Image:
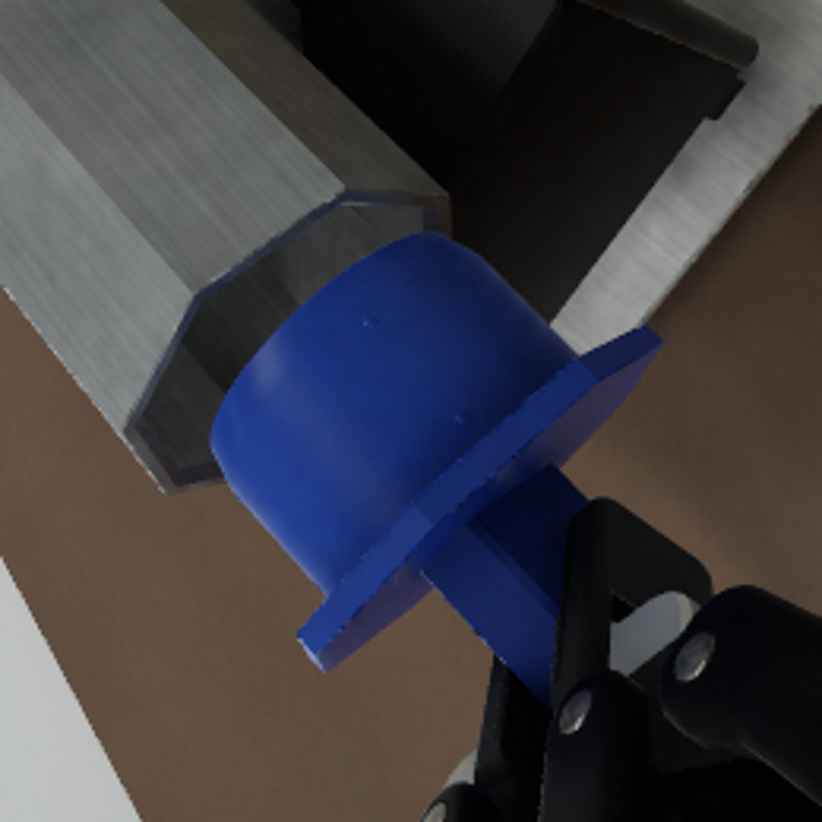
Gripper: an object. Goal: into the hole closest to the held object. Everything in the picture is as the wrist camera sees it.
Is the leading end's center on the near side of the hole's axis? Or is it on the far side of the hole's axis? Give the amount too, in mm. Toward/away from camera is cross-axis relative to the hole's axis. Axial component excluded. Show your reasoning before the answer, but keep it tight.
Leading end at [333, 348], hole at [305, 350]
Gap along the axis ≈ 4.8 mm
Pushed straight in, it lands at [313, 327]
Its miss has a component of 12.2 px to the near side
Scale that way ≈ 3.16 px/mm
Offset = 12.2 / 3.16 = 3.9 mm
So: near side, 3.9 mm
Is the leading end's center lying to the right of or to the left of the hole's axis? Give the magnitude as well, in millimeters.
right, 3.3 mm
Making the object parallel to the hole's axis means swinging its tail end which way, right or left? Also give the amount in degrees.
left, 1°
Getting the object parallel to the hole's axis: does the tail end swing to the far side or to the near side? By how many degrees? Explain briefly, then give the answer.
If it were straight, the object would be seen about 64° from end-on
It's seen about 73° from end-on
Its tail end leans 73 - 64 = 9° to the far side, so its leading end points to the near side
So: near side, 9°
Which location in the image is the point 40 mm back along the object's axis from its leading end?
[524, 551]
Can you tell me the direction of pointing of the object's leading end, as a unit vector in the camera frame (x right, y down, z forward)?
[-0.68, -0.71, 0.19]
